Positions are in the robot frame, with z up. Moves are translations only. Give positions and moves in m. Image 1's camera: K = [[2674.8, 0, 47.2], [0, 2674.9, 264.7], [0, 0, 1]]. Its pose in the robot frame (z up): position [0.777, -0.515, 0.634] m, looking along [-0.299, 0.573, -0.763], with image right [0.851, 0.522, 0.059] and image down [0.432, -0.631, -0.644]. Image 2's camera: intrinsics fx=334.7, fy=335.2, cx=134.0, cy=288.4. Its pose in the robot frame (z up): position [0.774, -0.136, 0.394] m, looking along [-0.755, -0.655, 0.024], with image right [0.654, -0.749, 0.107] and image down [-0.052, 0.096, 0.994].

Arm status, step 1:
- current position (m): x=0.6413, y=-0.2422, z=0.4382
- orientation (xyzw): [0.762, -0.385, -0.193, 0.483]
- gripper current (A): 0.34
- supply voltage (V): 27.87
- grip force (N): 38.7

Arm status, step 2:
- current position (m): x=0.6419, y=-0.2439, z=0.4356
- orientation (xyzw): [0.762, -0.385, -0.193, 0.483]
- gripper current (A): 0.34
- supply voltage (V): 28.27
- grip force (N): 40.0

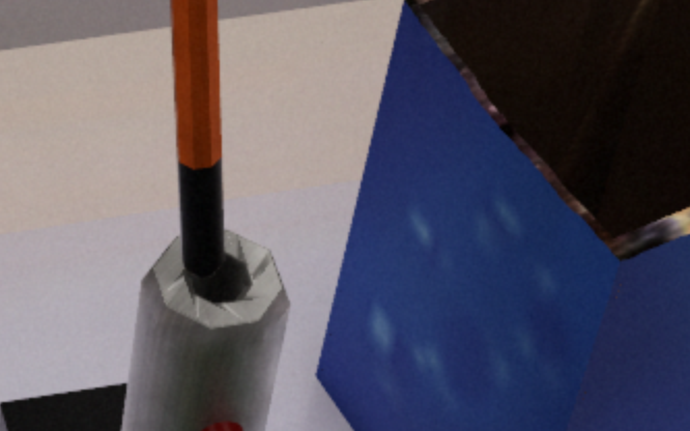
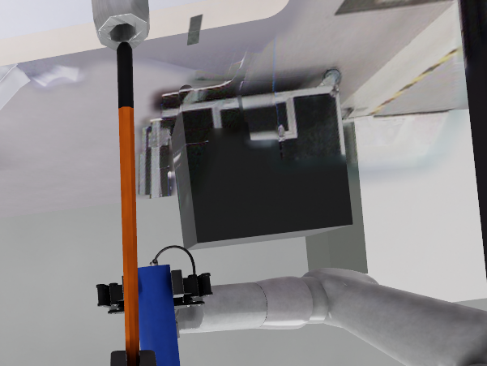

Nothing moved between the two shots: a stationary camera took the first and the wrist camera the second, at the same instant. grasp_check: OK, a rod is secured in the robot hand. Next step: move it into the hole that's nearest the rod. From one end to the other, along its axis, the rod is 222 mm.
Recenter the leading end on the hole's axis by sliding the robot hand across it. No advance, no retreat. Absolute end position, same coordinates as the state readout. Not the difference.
x=0.6440, y=-0.2420, z=0.4356
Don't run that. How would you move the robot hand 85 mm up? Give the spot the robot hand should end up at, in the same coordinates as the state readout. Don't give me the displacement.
x=0.6419, y=-0.2439, z=0.5206
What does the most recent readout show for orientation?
[0.762, -0.385, -0.193, 0.483]
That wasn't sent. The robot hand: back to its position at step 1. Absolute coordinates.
x=0.6413, y=-0.2422, z=0.4382
